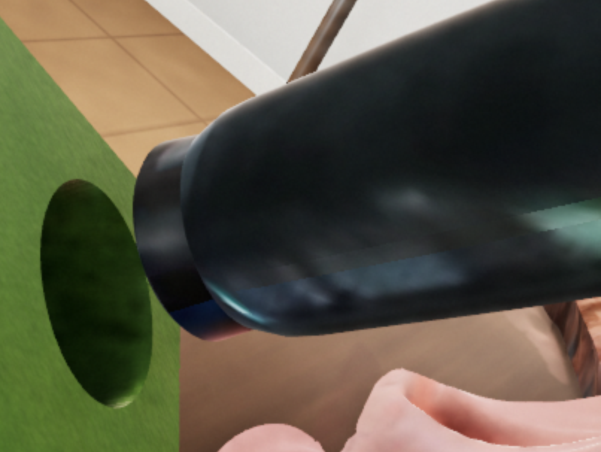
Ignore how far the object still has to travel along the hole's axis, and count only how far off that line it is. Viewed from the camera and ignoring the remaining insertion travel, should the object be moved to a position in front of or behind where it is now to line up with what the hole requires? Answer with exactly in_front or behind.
in_front

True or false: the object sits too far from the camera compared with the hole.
True

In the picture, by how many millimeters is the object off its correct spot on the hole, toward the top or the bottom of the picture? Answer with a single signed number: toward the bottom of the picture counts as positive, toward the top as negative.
-5.3 mm

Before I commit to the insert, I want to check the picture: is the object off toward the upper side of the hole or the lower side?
It's off toward the upper side in the picture.

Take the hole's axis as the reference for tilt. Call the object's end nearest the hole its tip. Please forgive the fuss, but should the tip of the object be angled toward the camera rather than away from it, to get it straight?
Yes

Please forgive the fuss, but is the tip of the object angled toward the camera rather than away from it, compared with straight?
No
